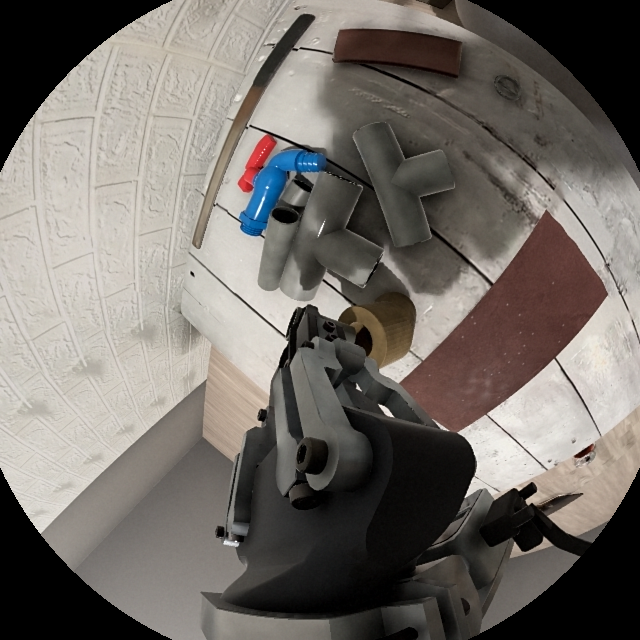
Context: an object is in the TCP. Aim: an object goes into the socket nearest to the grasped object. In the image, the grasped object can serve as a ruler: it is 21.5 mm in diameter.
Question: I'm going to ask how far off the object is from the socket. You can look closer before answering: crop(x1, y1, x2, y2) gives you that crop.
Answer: crop(260, 290, 400, 430)
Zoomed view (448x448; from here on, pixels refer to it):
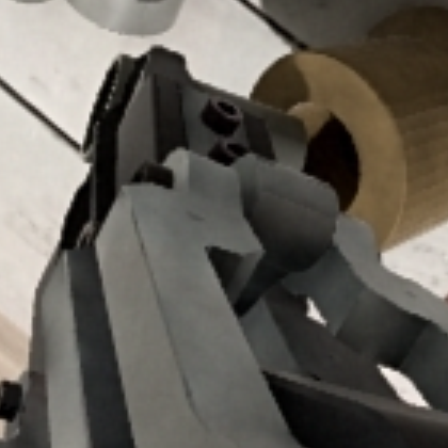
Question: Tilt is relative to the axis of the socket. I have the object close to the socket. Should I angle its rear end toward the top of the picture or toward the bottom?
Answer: Bottom
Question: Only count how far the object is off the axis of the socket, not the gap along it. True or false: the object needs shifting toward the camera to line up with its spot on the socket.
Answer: True
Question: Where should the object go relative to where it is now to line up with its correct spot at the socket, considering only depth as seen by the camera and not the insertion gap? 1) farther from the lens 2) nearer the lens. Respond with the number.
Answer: 2
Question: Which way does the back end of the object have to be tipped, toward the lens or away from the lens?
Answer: Toward the lens
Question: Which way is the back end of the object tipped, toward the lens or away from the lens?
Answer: Away from the lens
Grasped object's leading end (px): [281, 168]
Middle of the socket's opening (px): [314, 162]
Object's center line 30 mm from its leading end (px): [140, 120]
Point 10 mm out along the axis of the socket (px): [279, 173]
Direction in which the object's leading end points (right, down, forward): [0.92, 0.33, 0.23]
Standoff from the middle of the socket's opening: 7 mm
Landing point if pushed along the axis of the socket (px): [305, 161]
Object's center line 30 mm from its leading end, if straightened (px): [158, 204]
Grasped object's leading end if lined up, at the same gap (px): [290, 169]
